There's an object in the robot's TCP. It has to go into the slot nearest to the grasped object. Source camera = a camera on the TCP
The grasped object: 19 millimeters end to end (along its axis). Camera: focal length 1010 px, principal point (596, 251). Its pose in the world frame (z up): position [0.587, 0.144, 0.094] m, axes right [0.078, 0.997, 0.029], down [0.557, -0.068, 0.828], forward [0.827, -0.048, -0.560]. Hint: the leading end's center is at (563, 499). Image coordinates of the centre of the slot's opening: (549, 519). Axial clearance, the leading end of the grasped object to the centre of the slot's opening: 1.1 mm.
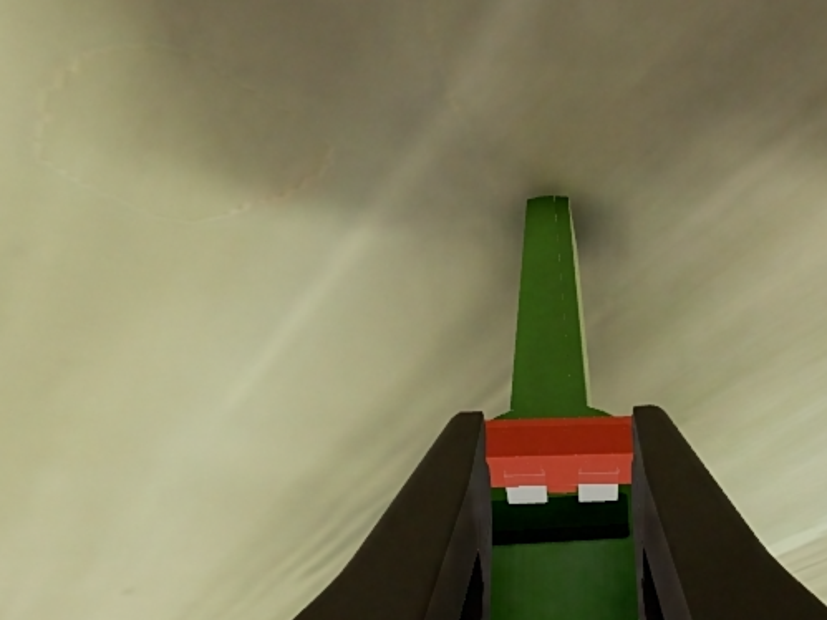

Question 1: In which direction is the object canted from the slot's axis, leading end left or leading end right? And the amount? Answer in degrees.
5 degrees left
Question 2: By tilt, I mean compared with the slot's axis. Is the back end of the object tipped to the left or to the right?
right
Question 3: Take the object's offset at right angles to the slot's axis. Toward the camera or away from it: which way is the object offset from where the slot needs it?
Away
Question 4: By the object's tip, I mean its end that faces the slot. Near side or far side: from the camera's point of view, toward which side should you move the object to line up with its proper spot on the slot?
Near side
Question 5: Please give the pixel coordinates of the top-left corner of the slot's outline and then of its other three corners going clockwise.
(471, 501), (627, 492), (629, 537), (469, 546)
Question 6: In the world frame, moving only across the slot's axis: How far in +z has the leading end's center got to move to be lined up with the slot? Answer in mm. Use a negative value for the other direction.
+2
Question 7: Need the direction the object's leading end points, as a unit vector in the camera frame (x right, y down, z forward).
[-0.01, 0.56, 0.83]
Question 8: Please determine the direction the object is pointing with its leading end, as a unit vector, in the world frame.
[1.00, -0.08, 0.00]
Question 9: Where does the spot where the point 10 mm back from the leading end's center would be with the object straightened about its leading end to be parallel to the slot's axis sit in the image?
(554, 469)
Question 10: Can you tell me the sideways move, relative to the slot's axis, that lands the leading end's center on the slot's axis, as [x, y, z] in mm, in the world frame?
[0.0, -1.9, 2.0]
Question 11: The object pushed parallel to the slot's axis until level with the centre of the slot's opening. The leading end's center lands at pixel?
(564, 503)
